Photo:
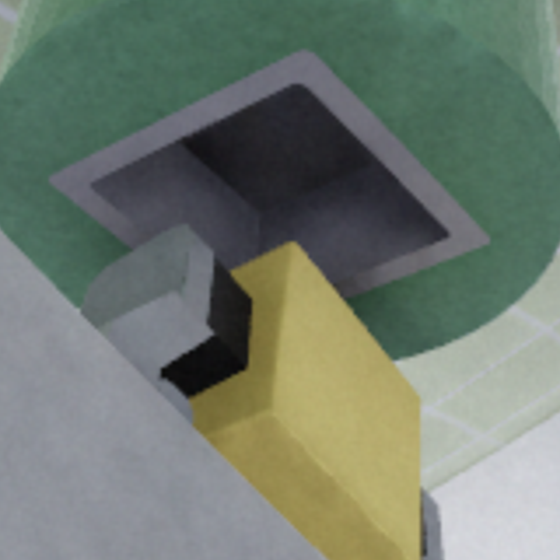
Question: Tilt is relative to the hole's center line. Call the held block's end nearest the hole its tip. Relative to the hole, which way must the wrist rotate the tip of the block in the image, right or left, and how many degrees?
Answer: Left, 3 degrees
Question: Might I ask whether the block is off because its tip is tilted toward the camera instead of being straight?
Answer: No
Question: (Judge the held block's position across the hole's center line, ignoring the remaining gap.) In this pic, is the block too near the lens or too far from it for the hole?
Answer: Too far
